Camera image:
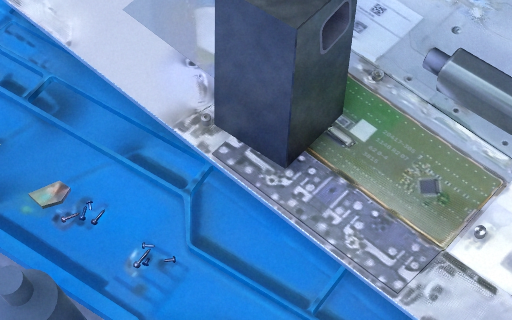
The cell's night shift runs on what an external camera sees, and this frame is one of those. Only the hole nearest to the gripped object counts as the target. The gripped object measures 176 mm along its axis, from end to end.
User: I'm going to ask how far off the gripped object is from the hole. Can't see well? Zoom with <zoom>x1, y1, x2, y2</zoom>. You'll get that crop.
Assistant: <zoom>212, 0, 512, 300</zoom>
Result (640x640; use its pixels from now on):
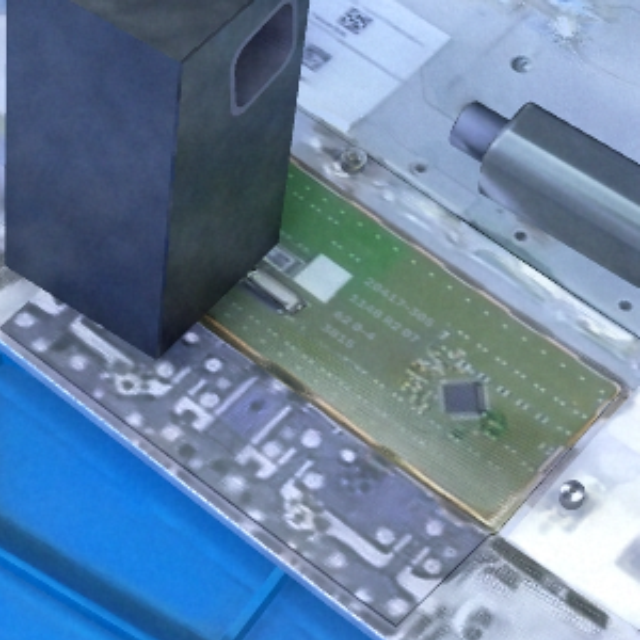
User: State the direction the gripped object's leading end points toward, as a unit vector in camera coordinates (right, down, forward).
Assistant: [-0.77, -0.52, 0.37]
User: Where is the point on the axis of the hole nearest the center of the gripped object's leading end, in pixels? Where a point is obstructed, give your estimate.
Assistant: (434,150)
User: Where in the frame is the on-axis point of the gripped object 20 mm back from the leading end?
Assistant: (550,174)
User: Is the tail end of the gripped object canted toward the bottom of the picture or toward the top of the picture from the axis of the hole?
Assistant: Down
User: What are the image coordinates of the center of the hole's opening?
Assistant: (264,55)
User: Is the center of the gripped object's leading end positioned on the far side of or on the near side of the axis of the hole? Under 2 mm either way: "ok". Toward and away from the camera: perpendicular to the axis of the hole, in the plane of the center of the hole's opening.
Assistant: Far side
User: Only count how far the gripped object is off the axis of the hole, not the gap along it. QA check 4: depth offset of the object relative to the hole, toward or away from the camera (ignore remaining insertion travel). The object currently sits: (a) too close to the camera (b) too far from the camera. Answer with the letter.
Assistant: b
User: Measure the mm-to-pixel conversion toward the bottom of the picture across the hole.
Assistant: 5.2
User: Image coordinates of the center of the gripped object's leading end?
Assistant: (462,122)
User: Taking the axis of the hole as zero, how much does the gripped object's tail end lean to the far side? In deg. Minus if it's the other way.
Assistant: 0.5
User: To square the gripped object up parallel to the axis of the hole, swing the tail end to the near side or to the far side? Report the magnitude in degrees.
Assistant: 0.5 degrees to the near side
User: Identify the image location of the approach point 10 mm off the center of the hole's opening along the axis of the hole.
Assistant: (306,78)
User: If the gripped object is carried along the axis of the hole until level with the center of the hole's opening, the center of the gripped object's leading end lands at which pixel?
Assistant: (293,29)
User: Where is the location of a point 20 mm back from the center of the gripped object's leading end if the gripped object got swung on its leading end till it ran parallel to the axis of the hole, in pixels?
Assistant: (552,171)
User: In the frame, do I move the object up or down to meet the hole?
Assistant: down
